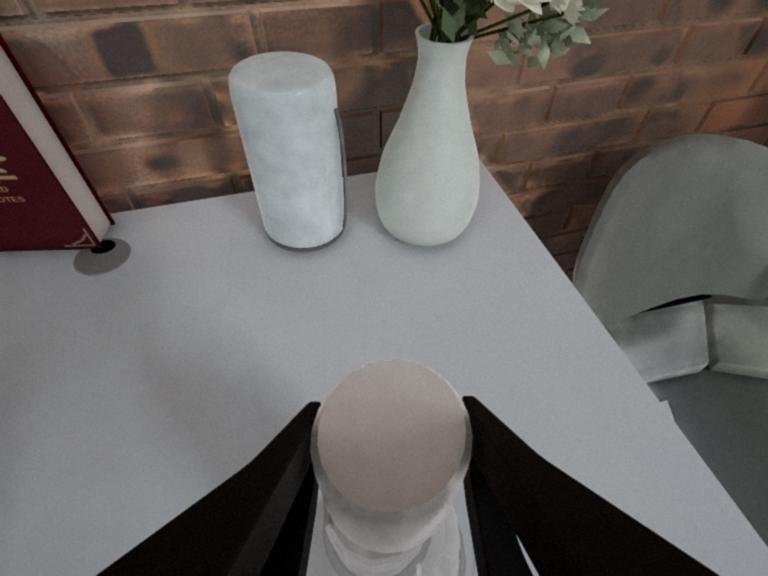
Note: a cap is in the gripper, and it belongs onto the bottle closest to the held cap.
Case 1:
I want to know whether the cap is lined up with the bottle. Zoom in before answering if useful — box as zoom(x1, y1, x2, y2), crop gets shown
zoom(290, 346, 520, 576)
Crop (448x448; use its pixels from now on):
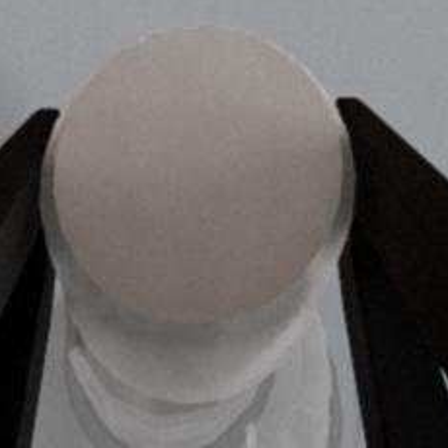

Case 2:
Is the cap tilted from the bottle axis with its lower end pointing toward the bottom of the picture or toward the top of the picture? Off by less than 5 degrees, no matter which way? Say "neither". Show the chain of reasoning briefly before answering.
Lower end at [195, 245]
20 mm back along its center line: [196, 192]
If it were straight, that would be at [199, 192]
The difference has a component of 0.1 px toward the top of the picture
At about 8.35 px/mm, that's 0.1 / 8.35 = 0.0 mm
Its back end leans asin(0.0 / 20) = 0° that way
Final answer: neither
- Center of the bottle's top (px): [171, 300]
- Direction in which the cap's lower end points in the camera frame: [0.00, 0.65, 0.76]

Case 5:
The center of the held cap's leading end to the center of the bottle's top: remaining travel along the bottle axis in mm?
Can't tell exactly when looking along the axis: roughly 3 to 18 mm. A side view would settle it.
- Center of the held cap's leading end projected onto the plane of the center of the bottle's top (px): [192, 274]
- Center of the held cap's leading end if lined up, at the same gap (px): [172, 272]
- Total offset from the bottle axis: 4.7 mm
